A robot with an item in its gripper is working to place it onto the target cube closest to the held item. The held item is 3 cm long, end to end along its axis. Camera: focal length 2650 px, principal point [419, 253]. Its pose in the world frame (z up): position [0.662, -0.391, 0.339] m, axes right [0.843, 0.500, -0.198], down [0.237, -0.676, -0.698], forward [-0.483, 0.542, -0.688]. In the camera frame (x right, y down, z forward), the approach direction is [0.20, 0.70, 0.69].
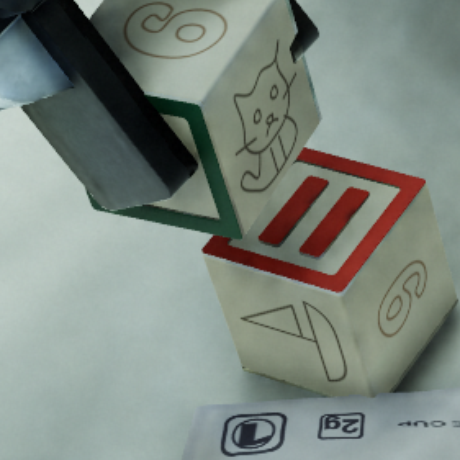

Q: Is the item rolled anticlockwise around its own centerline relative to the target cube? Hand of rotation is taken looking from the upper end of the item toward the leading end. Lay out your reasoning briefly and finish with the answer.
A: Across its leading end, its midline runs from [134, 150] to [284, 179]
Matched to the target cube, that would run from [138, 145] to [280, 185]
So it's rolled about 6° anticlockwise
So: Yes

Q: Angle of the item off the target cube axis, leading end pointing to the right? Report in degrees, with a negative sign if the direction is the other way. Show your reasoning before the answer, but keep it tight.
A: Leading end at [208, 164]
30 mm back along its center line: [164, 30]
If it were straight, that would be at [161, 30]
The difference has a component of 3.0 px to the right
At about 6.21 px/mm, that's 3.0 / 6.21 = 0.5 mm
Its upper end leans asin(0.5 / 30) = 1° that way, so its leading end points to the left
So: -1

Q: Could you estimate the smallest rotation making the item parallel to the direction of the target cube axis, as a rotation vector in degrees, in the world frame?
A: [1, -1, 0]

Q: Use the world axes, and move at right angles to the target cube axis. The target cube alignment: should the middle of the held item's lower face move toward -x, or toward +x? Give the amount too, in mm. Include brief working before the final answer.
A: Move to the right ≈ 14.3 mm, along [0.70, 0.71, 0.00]
Move away from the viewer ≈ -2.6 mm, along [-0.71, 0.70, 0.00]
x: 14.3 × 0.7 + -2.6 × -0.71 = 11.9 mm
So: 11.9 mm +x

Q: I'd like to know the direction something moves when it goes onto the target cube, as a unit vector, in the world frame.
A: [0.00, 0.00, -1.00]

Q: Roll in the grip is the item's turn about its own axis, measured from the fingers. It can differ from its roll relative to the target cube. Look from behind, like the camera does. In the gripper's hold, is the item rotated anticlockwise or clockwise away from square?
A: It's rotated anticlockwise by 9 degrees.

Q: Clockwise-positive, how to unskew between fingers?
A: +9°

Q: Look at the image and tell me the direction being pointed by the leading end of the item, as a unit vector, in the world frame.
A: [-0.01, -0.01, -1.00]

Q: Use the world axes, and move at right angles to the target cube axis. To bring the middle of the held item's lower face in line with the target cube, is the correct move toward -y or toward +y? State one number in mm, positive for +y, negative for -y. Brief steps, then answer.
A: Move to the right ≈ 14.3 mm, along [0.70, 0.71, 0.00]
Move away from the viewer ≈ -2.6 mm, along [-0.71, 0.70, 0.00]
y: 14.3 × 0.71 + -2.6 × 0.7 = 8.3 mm
So: 8.3

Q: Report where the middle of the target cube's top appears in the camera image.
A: [313, 214]

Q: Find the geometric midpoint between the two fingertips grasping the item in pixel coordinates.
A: [215, 126]

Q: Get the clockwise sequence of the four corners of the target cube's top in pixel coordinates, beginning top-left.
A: [287, 140], [428, 177], [341, 293], [198, 251]

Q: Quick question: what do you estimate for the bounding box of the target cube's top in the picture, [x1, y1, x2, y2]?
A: [198, 140, 428, 293]

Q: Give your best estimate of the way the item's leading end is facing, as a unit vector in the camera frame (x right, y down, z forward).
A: [0.18, 0.70, 0.69]

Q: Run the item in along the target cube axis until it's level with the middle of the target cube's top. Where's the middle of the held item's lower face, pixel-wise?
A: [231, 230]

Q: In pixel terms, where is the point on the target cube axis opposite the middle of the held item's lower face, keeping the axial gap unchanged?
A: [292, 147]

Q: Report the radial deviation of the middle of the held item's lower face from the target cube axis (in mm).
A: 14.6
